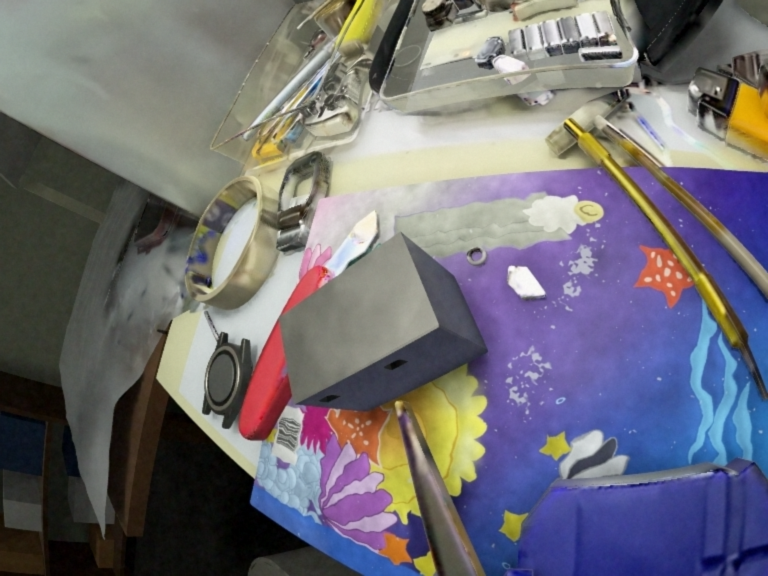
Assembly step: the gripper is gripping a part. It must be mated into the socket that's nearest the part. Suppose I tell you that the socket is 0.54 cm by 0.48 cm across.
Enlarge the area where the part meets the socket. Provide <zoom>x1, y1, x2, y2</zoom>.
<zoom>260, 290, 480, 510</zoom>
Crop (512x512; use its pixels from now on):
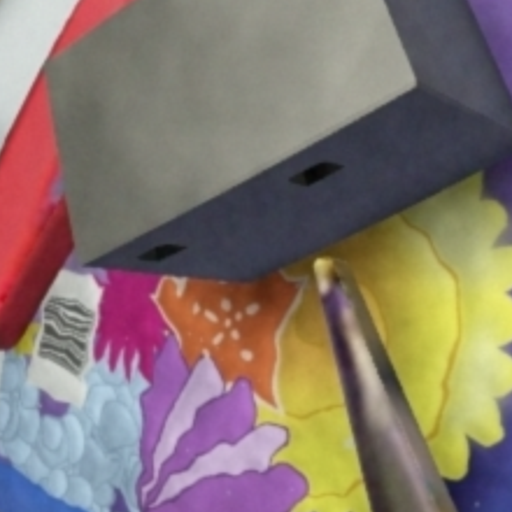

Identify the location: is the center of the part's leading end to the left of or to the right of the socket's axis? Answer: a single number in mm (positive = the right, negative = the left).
-1.6

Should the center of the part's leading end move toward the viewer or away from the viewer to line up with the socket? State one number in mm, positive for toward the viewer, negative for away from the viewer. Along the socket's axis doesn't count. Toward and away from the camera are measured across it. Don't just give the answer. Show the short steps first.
Leading end at [326, 258], socket at [315, 173]
Gap along the axis ≈ 11.0 mm
Pushed straight in, it lands at [296, 164]
Its miss has a component of 14.7 px toward the viewer
Scale that way ≈ 3.15 px/mm
Offset = 14.7 / 3.15 = 4.7 mm
Final answer: -4.7

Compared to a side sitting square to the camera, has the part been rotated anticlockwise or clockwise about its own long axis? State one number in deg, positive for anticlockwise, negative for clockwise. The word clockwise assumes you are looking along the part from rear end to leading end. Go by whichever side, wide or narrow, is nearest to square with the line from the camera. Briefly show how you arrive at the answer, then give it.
Across its leading end, its midline runs from [317, 264] to [336, 252]
Square to the camera, that would run from [314, 262] to [338, 254]
So it's rolled about 30° anticlockwise
Final answer: 30

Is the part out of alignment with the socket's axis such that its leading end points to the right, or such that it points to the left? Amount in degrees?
left, 1 degree

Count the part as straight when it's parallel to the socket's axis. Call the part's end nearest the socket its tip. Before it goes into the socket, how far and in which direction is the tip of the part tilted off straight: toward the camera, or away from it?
11° away from the camera

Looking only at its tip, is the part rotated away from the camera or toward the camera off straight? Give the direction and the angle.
Away from the camera, 11°

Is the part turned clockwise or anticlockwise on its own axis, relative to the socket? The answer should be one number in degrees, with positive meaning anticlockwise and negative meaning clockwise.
2

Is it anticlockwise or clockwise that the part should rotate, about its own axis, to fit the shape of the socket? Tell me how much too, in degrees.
clockwise, 2 degrees
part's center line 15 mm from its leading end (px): [372, 390]
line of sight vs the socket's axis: 70 degrees
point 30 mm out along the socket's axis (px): [399, 430]
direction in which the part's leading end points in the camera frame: [-0.27, -0.69, 0.67]
